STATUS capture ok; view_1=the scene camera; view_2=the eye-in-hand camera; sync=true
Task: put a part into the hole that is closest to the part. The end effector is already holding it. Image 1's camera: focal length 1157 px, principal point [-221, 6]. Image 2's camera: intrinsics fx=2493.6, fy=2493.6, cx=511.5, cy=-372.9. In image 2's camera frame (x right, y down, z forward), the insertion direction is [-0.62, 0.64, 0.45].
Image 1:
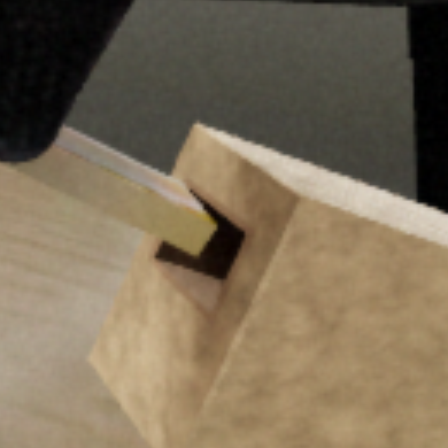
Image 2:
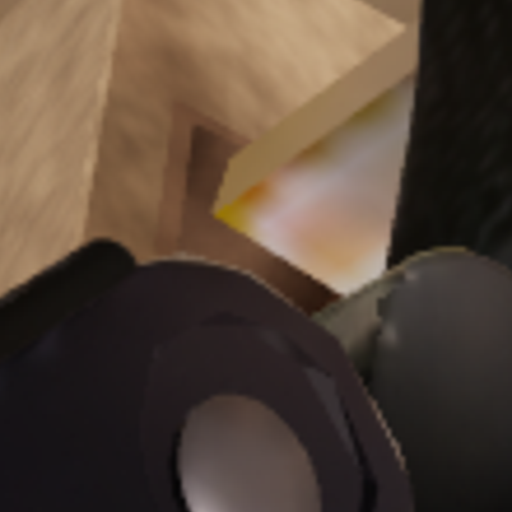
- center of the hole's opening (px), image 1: [197, 246]
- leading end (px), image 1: [194, 220]
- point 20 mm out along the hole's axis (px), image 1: [44, 193]
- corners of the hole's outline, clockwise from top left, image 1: [186, 185], [247, 233], [210, 313], [154, 257]
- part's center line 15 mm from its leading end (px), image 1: [79, 166]
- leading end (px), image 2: [285, 234]
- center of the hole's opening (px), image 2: [296, 243]
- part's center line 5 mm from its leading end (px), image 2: [342, 194]
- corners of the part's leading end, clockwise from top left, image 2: [230, 158], [358, 251], [341, 311], [209, 216]
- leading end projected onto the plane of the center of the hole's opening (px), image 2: [247, 269]
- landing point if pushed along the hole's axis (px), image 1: [222, 230]
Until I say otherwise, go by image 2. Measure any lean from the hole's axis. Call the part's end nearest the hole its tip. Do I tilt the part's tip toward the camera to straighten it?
Yes.
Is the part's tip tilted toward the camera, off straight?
No.
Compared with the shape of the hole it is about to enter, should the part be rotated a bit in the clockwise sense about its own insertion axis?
No
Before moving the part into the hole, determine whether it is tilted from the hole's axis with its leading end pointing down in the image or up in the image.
up
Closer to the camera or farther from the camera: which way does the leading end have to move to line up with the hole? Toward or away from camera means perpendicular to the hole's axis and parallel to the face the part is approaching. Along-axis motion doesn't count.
farther
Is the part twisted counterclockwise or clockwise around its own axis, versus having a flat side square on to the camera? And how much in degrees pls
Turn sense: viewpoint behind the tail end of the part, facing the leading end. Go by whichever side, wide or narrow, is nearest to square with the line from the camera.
counterclockwise, 27.8°
